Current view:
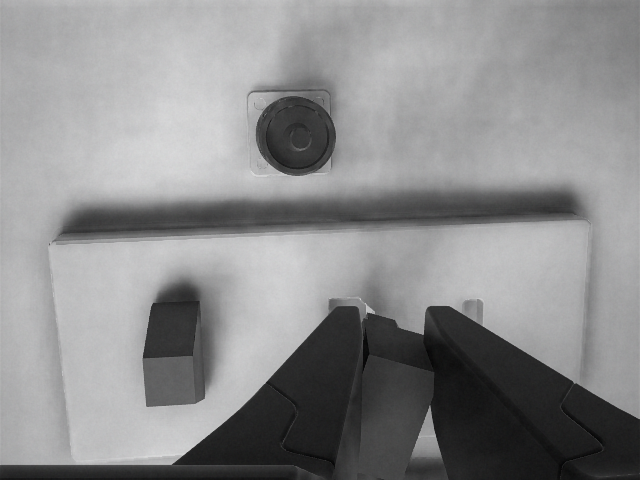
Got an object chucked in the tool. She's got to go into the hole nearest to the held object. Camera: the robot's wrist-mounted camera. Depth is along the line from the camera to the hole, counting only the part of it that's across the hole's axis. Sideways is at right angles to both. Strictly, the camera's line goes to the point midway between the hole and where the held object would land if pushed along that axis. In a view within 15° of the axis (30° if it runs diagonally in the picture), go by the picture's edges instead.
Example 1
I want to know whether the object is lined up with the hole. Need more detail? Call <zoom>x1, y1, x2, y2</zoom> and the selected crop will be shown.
<zoom>260, 210, 490, 440</zoom>
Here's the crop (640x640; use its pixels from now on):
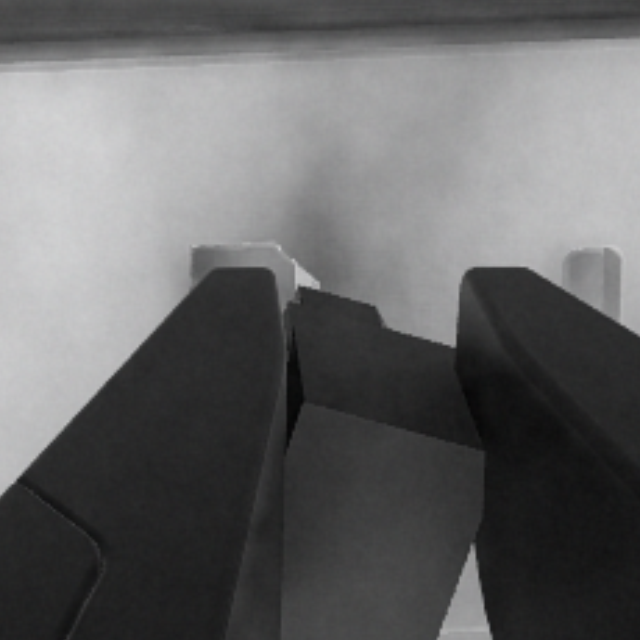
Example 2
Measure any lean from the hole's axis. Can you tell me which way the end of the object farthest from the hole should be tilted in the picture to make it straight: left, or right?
Right
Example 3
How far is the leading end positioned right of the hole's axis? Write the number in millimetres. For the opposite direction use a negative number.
+3.0
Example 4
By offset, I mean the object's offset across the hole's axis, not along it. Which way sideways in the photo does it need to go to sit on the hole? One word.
left
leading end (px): (316, 400)
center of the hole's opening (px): (252, 355)
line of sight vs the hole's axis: 22°
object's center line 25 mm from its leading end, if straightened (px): (393, 559)
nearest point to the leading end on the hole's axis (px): (272, 404)
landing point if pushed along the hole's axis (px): (292, 351)
